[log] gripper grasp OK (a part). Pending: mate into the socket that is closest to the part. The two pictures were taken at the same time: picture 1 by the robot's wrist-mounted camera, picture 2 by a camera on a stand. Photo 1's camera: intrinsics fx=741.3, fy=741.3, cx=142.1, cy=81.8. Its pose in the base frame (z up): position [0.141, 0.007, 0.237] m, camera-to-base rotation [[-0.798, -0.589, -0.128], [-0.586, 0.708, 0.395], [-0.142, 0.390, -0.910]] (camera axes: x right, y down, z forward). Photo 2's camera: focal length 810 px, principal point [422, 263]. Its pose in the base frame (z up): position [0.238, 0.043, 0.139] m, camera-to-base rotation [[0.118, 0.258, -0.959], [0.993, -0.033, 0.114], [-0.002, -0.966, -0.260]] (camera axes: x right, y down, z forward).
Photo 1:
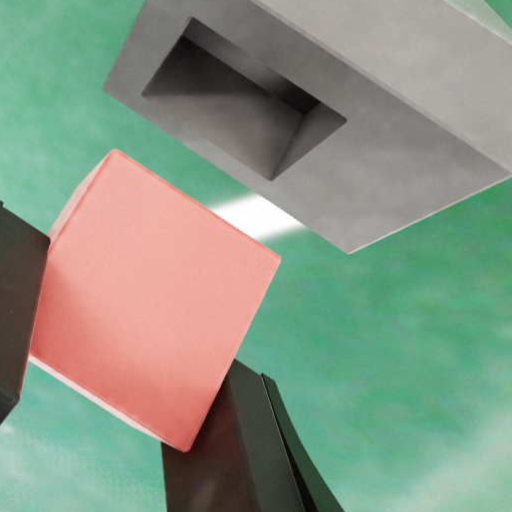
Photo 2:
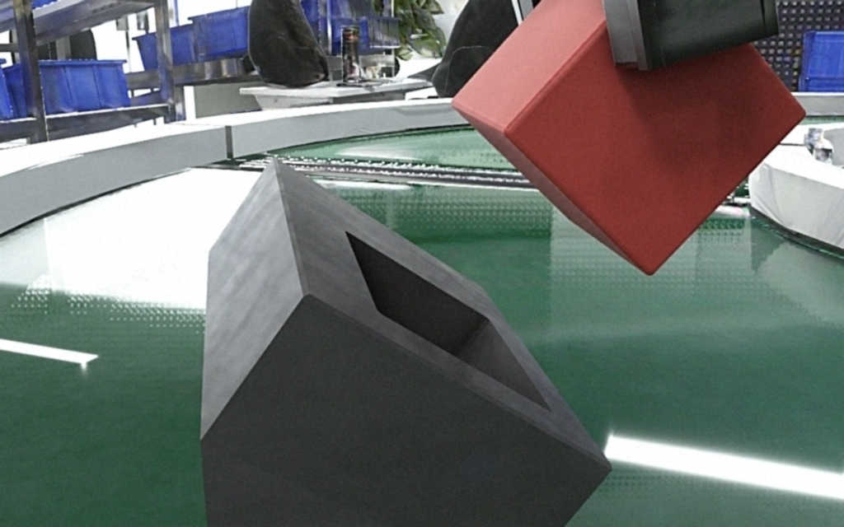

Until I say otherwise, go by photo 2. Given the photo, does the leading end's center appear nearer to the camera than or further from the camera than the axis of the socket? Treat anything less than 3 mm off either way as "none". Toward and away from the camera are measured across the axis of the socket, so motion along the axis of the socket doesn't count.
none

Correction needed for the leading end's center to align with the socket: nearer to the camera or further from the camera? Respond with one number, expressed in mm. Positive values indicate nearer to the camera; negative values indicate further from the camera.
+0.4

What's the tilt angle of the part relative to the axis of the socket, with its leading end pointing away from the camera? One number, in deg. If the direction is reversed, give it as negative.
-5

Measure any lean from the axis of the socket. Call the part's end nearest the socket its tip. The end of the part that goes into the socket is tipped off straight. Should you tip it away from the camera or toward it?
away

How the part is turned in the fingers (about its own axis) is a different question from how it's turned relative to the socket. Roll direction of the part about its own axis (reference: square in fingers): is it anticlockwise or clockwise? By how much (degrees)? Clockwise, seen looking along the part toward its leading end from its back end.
7° anticlockwise

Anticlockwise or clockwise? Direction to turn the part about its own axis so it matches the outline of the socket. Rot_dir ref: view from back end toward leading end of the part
anticlockwise

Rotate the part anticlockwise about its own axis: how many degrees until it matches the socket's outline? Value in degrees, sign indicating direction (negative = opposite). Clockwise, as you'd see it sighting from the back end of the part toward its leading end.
+4
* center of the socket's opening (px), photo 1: [233, 106]
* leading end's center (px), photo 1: [170, 216]
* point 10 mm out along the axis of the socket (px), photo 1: [213, 141]
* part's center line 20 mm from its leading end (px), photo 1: [118, 308]
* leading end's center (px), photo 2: [542, 184]
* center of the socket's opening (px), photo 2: [442, 315]
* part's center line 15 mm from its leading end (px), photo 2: [602, 119]
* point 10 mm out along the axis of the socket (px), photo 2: [475, 271]
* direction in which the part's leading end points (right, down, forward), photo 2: [-0.67, 0.73, 0.10]
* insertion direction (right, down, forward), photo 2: [-0.58, 0.79, 0.18]
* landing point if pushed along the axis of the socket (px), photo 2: [443, 315]
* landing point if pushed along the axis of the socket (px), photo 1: [234, 107]

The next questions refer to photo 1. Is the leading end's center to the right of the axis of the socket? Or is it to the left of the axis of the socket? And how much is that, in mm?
0.3 mm right

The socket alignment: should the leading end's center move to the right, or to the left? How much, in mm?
0.3 mm left
